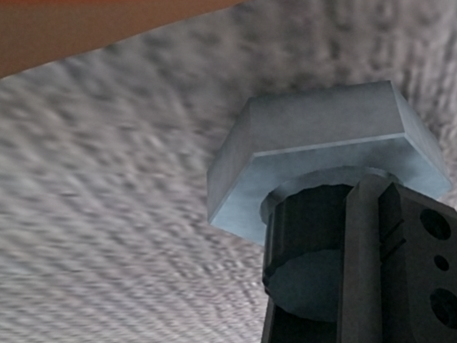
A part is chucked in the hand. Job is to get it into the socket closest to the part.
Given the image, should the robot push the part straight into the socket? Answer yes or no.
No. Swing the part's tail end 7 degrees right and 14 degrees farther from the camera, pivoting on its leading end. Then slide it straight in.
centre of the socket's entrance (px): (333, 206)
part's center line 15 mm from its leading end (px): (336, 288)
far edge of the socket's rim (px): (338, 235)
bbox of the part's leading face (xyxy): [266, 183, 404, 269]
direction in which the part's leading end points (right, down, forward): [-0.04, -0.70, 0.71]
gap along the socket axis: 6.3 mm
